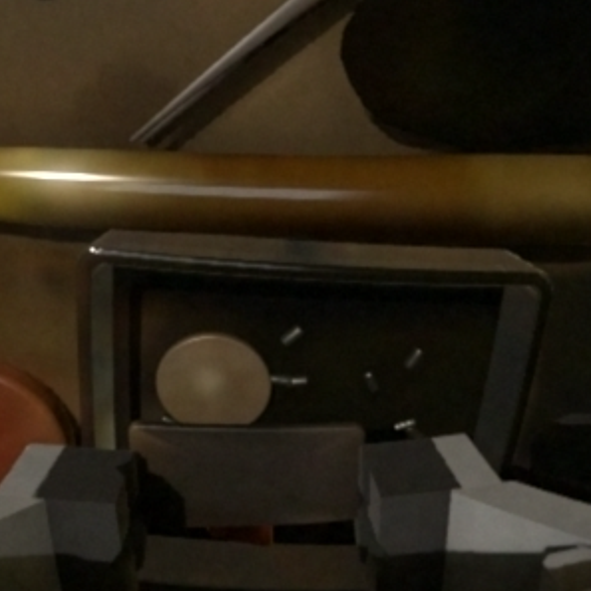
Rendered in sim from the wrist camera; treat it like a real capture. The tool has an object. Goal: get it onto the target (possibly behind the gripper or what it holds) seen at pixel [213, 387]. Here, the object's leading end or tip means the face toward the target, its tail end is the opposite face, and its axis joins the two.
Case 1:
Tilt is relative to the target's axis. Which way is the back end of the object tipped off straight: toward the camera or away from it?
The back end is tipped toward the camera.
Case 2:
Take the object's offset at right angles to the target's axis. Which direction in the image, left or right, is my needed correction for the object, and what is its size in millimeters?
Left, 6.3 mm
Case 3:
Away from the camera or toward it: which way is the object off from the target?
toward
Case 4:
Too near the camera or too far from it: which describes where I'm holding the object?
Too near the camera.
